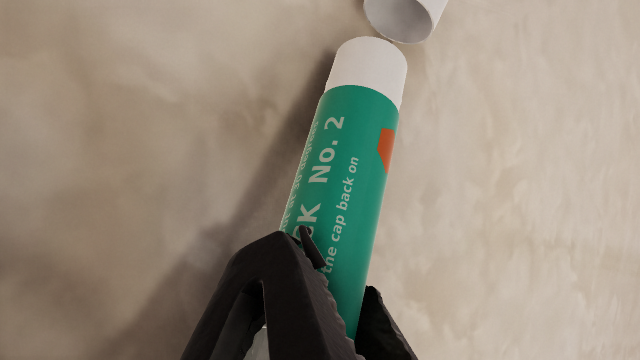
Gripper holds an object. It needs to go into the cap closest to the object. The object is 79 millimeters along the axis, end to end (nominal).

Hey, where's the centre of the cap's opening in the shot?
(397, 17)

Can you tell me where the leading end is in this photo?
(371, 63)

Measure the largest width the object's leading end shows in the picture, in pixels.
72 px

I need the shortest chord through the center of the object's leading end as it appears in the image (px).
51 px

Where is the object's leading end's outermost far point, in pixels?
(361, 85)

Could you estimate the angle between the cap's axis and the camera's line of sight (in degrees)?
52 deg

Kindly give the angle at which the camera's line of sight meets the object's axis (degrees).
46 deg

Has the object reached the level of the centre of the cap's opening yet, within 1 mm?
No

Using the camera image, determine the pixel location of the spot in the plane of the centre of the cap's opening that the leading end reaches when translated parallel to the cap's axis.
(396, 16)

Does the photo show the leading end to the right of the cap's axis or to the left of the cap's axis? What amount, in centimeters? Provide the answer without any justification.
Left, 0.1 cm

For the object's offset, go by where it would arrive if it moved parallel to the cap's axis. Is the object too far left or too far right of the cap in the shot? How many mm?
Left, 1 mm

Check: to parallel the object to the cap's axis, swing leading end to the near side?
Yes

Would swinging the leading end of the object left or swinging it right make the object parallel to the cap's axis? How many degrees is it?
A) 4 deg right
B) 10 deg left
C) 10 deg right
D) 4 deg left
C

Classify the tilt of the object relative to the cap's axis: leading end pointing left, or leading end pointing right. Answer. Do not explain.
Left

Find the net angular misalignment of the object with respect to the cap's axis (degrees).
16 deg

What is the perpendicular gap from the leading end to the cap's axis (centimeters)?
0.1 cm
